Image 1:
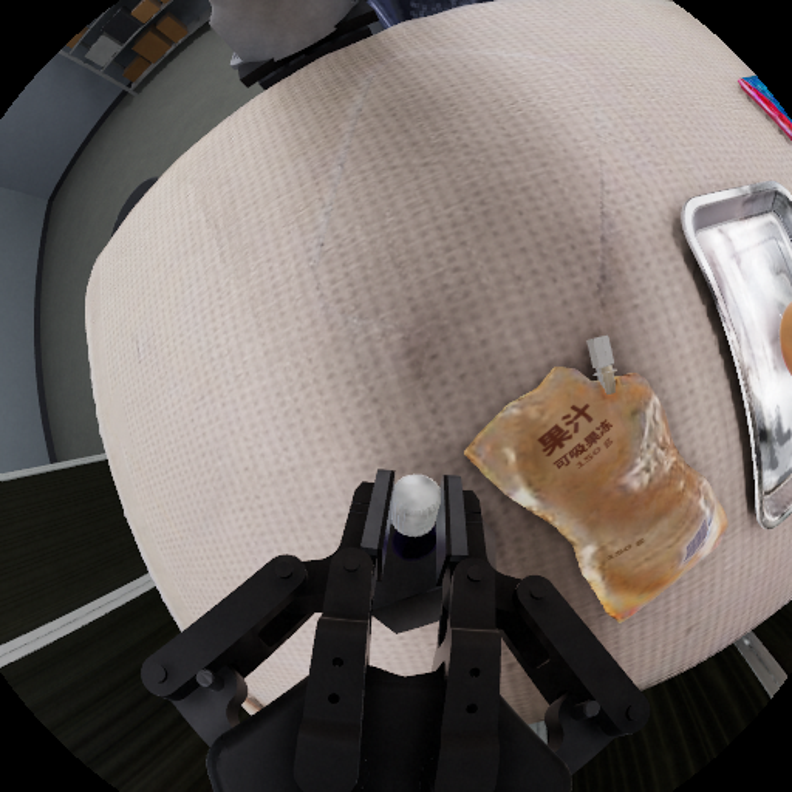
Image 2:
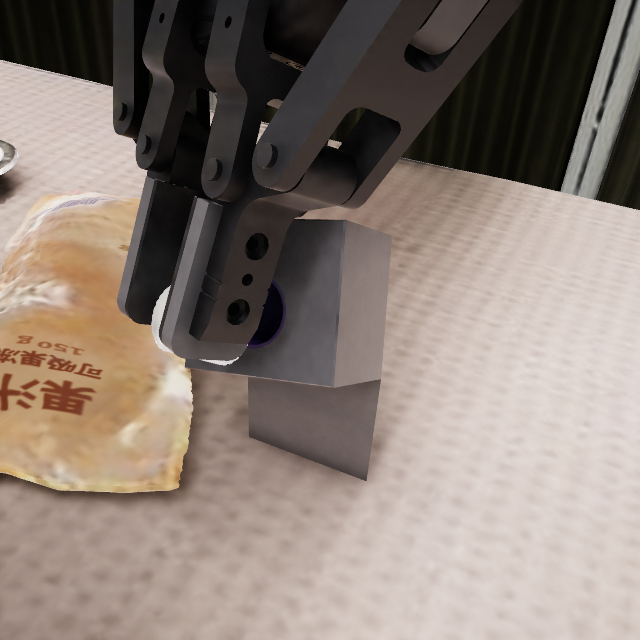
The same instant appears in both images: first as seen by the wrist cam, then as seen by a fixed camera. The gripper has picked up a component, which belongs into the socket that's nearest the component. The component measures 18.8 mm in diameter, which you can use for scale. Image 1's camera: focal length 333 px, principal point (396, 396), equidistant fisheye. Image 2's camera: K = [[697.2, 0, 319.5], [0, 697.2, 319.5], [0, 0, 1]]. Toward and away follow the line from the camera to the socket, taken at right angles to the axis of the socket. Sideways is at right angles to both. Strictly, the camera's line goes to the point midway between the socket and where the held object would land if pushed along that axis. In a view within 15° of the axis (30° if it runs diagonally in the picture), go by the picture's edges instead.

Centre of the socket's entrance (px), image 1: (415, 538)
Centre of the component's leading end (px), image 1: (413, 517)
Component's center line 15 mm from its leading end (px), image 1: (416, 499)
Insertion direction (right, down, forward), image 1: [0.33, 0.79, 0.51]
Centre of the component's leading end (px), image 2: (230, 332)
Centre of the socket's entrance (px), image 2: (252, 310)
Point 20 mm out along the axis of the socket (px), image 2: (211, 308)
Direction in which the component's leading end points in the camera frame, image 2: [0.67, 0.24, 0.70]
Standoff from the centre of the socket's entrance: 0.0063 m
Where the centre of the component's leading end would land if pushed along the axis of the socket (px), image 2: (243, 331)
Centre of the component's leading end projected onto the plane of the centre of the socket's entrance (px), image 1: (417, 525)
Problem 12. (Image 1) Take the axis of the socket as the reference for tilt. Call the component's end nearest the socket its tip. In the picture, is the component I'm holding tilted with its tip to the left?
Yes
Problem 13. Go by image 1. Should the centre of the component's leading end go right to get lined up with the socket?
No
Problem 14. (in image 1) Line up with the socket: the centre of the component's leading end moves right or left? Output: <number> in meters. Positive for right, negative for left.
-0.0037
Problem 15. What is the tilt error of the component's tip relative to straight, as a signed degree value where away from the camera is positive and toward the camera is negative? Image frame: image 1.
+15°
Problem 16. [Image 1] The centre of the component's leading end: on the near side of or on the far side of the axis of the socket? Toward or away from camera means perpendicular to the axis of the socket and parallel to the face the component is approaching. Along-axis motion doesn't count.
Far side
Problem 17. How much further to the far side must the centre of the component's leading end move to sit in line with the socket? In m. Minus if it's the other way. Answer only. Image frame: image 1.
-0.0057
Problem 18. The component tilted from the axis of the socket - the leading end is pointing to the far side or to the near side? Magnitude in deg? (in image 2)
18° to the near side
